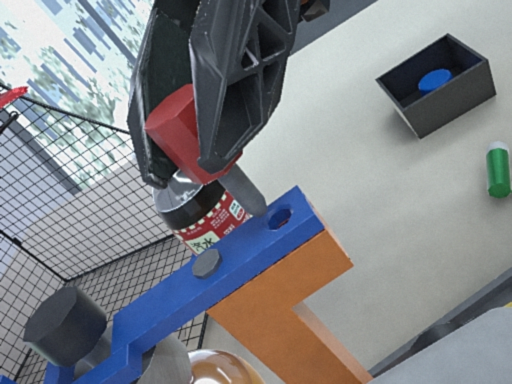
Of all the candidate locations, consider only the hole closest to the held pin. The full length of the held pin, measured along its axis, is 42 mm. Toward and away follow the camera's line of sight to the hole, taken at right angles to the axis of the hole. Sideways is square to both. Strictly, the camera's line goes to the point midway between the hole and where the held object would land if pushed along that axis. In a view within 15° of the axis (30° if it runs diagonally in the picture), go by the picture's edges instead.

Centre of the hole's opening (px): (277, 217)
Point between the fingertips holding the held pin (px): (182, 178)
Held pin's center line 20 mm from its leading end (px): (222, 165)
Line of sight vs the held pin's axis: 59°
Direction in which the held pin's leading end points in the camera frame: [0.56, 0.67, 0.49]
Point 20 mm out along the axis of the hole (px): (239, 171)
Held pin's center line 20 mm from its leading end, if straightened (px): (222, 166)
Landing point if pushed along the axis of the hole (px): (270, 223)
